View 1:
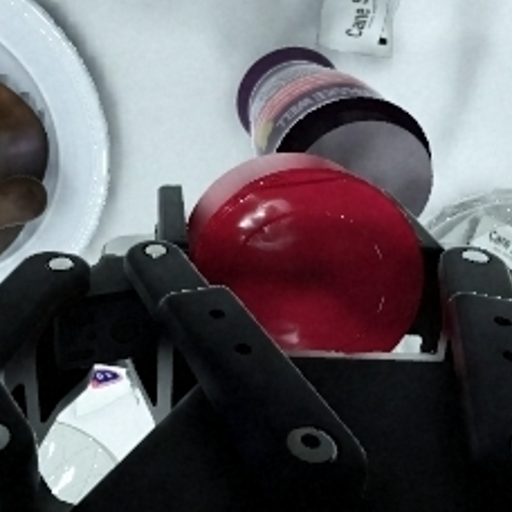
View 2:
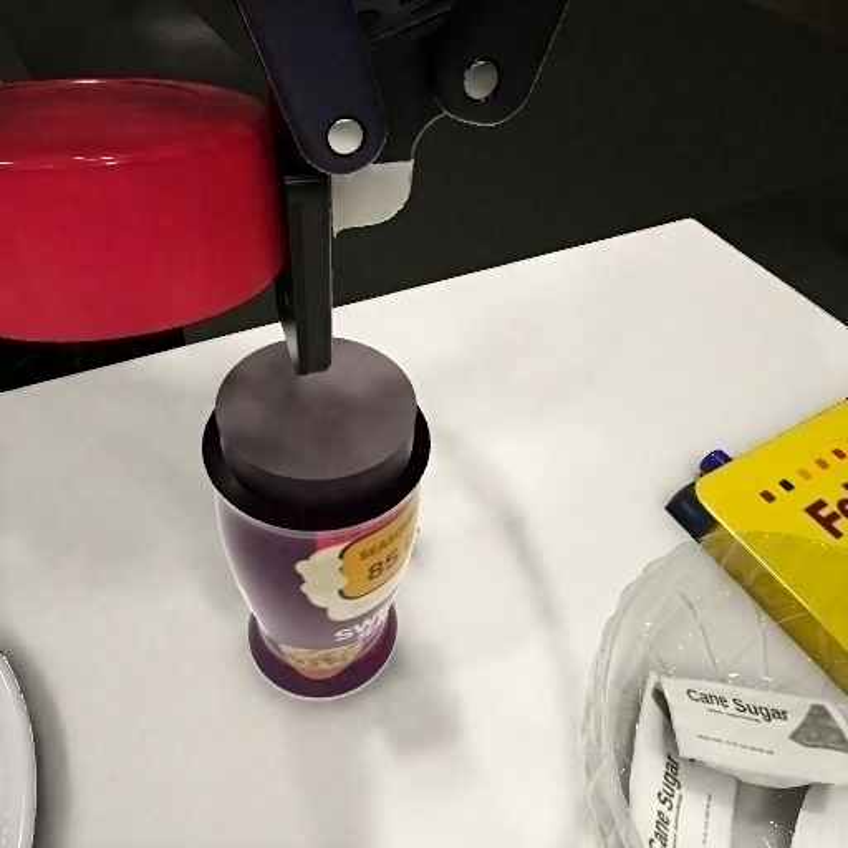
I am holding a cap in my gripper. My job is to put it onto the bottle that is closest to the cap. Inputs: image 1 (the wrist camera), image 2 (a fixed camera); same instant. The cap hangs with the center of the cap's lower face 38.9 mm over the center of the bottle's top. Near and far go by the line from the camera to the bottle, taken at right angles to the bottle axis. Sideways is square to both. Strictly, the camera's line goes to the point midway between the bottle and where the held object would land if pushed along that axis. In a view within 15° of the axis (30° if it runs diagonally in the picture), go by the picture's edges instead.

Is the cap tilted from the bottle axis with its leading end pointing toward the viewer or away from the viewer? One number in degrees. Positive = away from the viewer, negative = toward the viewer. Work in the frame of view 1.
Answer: 9
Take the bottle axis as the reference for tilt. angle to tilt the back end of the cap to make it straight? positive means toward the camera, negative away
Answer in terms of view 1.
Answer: -9°
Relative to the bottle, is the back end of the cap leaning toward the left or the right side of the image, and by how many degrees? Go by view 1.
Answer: Toward the right side, 6 degrees
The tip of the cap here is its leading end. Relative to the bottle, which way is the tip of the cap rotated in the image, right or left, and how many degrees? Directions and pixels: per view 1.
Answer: Left, 6 degrees
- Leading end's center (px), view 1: (283, 253)
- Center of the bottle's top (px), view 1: (360, 188)
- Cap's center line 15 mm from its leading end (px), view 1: (298, 274)
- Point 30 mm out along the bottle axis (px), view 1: (397, 234)
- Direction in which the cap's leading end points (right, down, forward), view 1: [0.03, -0.20, 0.98]
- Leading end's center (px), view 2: (120, 262)
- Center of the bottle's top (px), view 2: (318, 400)
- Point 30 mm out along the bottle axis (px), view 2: (315, 282)
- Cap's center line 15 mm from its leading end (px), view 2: (94, 160)
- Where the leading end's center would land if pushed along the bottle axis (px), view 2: (167, 431)
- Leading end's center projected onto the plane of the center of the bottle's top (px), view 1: (258, 190)
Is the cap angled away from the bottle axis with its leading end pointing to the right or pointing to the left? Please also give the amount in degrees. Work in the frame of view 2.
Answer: 0°
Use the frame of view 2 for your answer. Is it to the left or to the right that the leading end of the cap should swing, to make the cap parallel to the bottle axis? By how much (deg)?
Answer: 0°
